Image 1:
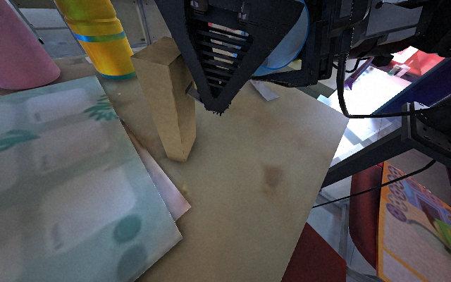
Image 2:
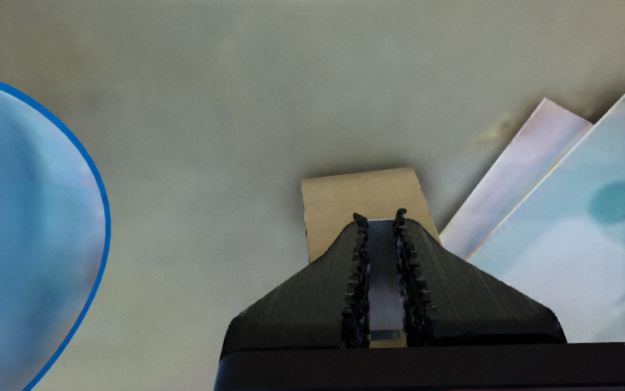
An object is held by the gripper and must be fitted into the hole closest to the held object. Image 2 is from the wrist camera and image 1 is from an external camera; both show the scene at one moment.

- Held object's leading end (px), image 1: (189, 90)
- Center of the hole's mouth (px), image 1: (189, 87)
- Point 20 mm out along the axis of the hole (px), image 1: (210, 92)
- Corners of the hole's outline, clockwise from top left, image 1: (191, 81), (191, 85), (186, 93), (185, 89)
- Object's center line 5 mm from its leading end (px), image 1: (194, 93)
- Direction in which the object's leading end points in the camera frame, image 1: [-0.82, -0.49, -0.30]
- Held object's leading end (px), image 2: (387, 329)
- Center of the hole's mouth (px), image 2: (368, 335)
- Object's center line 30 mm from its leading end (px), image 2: (381, 223)
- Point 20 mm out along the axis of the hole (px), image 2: (364, 281)
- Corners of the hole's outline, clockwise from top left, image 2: (342, 334), (393, 328), (395, 337), (343, 343)
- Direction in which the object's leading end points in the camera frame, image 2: [0.07, 0.99, 0.16]
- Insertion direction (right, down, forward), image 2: [0.09, 0.83, 0.54]
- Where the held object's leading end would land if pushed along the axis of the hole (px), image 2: (387, 335)
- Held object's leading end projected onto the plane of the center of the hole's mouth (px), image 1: (186, 89)
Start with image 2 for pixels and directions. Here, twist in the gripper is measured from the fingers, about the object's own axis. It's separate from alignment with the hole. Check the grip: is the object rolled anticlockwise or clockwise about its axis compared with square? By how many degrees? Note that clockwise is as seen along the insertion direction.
Anticlockwise, 2.4°
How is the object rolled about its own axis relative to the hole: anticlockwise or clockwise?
Clockwise
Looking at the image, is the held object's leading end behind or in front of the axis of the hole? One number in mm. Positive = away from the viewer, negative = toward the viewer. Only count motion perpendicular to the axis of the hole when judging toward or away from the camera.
-0.2
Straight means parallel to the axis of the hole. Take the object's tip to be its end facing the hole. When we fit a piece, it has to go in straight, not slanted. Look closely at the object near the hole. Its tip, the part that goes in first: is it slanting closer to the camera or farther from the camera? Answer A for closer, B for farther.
A
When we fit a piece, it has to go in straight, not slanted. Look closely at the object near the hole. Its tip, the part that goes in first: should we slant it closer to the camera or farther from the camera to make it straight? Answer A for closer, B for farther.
B
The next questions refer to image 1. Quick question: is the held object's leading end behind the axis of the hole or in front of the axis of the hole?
In front
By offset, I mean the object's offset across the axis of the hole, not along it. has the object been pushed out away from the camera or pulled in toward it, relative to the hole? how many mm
pulled in toward the camera, 4.8 mm
